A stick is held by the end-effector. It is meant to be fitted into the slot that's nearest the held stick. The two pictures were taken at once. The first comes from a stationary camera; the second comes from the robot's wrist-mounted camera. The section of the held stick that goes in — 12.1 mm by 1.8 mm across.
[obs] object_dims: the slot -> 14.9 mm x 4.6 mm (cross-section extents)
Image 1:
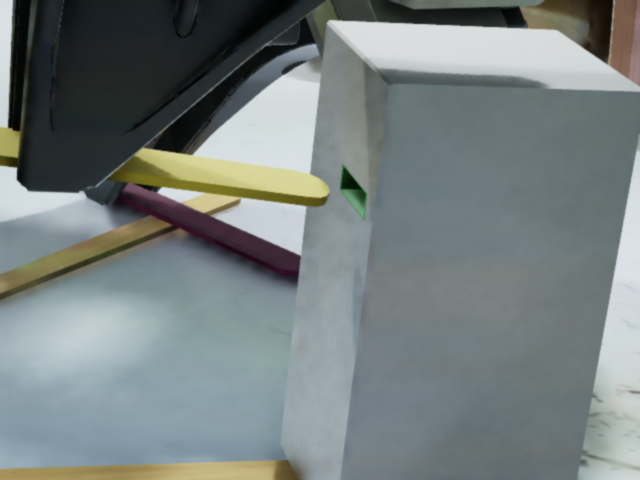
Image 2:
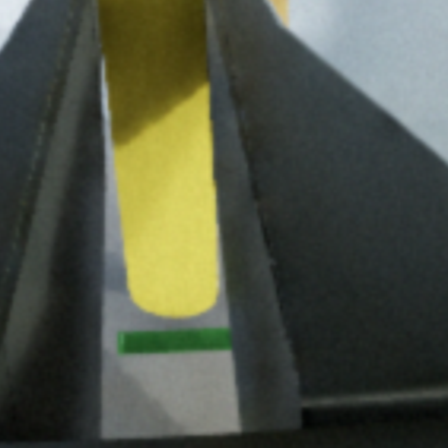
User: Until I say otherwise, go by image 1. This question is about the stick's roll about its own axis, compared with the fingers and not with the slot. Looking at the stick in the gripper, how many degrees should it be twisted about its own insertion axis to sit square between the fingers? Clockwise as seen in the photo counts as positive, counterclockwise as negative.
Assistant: -3°
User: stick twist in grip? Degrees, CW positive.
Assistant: +3°
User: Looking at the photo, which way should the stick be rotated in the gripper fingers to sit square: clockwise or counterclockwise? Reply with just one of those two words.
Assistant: counterclockwise
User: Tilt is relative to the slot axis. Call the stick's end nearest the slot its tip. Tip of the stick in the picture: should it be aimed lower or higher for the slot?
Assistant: higher
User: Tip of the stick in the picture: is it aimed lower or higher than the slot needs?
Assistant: lower
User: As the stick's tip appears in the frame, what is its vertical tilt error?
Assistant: Tip tilted down
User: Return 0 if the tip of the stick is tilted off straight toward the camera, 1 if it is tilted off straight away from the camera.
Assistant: 1
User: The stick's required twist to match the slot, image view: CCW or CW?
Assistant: CCW
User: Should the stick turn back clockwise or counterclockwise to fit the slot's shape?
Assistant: counterclockwise
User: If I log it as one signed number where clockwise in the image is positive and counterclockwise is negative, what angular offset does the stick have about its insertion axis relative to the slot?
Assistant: 4°
